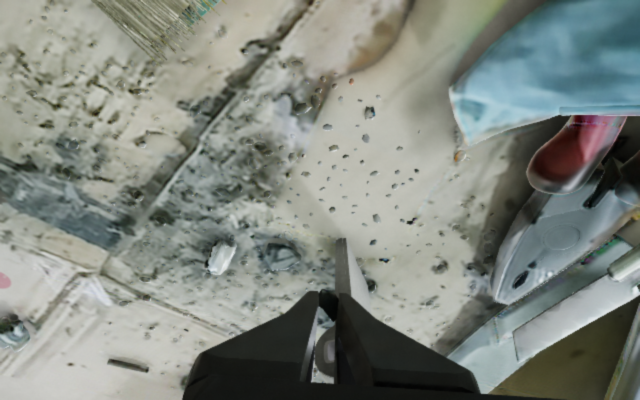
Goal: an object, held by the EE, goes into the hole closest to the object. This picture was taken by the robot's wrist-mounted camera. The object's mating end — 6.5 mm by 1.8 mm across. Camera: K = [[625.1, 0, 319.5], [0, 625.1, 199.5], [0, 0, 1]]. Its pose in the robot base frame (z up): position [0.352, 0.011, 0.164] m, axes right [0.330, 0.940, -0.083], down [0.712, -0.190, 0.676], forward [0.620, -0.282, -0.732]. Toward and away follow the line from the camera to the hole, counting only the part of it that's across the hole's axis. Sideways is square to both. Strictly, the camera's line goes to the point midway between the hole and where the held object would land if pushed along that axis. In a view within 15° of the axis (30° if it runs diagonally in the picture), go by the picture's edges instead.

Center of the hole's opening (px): (344, 348)
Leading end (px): (336, 319)
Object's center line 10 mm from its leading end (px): (324, 296)
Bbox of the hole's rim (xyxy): [327, 335, 363, 361]
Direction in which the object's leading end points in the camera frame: [0.36, 0.79, 0.49]
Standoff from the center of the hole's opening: 13.8 mm
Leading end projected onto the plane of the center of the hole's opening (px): (349, 345)
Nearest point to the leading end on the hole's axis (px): (331, 322)

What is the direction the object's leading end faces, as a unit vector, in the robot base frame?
[0.99, 0.05, 0.14]

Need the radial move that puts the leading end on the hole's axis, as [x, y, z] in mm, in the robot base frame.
[0.0, -1.6, 0.8]

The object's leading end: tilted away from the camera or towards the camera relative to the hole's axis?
Towards

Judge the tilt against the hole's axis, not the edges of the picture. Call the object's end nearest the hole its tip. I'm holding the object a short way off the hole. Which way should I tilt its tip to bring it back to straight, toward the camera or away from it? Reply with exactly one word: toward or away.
away

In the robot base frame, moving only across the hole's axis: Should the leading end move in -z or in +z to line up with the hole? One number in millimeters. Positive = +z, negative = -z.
0.8
